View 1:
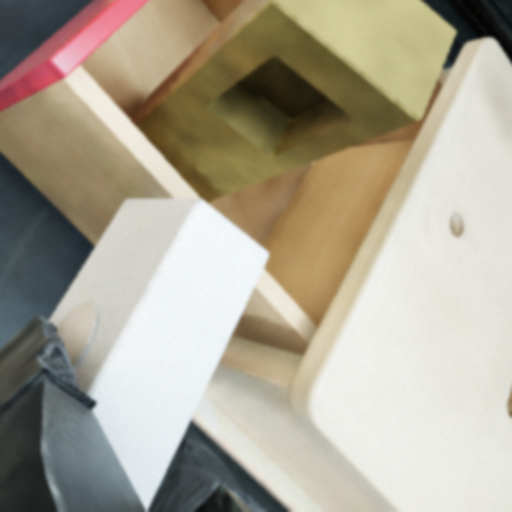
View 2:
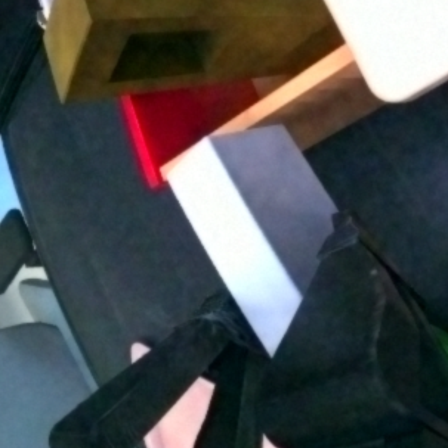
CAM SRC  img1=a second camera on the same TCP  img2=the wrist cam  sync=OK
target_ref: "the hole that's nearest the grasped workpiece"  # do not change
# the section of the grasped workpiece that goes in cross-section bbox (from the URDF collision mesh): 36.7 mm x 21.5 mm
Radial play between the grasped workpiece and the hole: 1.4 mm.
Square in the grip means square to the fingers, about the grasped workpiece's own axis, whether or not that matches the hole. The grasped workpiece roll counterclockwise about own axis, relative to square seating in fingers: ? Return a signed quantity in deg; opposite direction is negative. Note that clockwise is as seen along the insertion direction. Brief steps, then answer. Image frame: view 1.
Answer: Across its leading end, its midline runs from [158, 196] to [225, 247]
Square in the fingers, that would run from [162, 196] to [220, 247]
So it's rolled about 9° counterclockwise
Answer: +9
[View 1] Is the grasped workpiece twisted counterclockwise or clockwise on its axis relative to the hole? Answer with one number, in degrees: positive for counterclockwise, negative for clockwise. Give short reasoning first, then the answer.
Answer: Across its leading end, its midline runs from [158, 196] to [225, 247]
Matched to the hole, that would run from [155, 197] to [229, 248]
So it's rolled about 12° clockwise
Answer: -12
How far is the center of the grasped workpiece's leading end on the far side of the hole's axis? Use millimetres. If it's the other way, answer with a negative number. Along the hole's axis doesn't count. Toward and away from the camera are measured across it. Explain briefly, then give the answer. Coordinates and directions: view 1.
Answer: View 1: leading end at [192, 222], hole at [272, 112]
View 2: leading end at [226, 148], hole at [173, 55]
Let g be the gap along the axis, d the offset away from view 1's camera, and s the offset to the right in view 1
s ≈ -3.3 mm
In view 1 it looks 31.3 mm out along the axis: 0.86 g + 0.51 d + 0.01 s = 31.3
In view 2 it looks 2.4 mm across the axis (right is positive): 0.93 d + 0.36 s = 2.4
Solving: g = 34.1 mm, d = 3.9 mm
Answer: +3.9
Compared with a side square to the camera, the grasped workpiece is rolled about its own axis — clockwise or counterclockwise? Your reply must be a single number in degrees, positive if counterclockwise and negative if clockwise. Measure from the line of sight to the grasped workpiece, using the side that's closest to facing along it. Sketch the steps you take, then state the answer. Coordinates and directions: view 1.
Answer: Across its leading end, its midline runs from [158, 196] to [225, 247]
Square to the camera, that would run from [152, 199] to [233, 246]
So it's rolled about 27° clockwise
Answer: -27
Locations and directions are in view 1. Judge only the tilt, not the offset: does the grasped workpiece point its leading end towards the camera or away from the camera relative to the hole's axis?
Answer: Towards
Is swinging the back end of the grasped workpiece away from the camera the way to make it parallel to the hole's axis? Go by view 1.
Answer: No
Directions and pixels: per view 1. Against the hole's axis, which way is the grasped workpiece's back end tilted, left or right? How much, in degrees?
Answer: 1° right
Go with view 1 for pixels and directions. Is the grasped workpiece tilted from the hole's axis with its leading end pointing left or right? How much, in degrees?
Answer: 1° left
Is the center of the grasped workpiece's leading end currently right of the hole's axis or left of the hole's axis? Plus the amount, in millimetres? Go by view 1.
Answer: 3.3 mm left
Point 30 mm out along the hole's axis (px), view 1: [216, 210]
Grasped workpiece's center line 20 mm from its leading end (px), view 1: [148, 302]
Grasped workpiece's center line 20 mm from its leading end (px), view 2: [260, 204]
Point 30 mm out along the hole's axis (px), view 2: [211, 135]
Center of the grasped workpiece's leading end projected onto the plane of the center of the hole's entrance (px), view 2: [183, 58]
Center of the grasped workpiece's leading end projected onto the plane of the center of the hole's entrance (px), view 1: [257, 112]
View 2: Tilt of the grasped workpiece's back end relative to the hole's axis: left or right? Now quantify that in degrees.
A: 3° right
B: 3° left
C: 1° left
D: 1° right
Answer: A
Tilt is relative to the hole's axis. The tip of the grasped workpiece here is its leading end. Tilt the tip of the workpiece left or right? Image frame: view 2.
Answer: Right
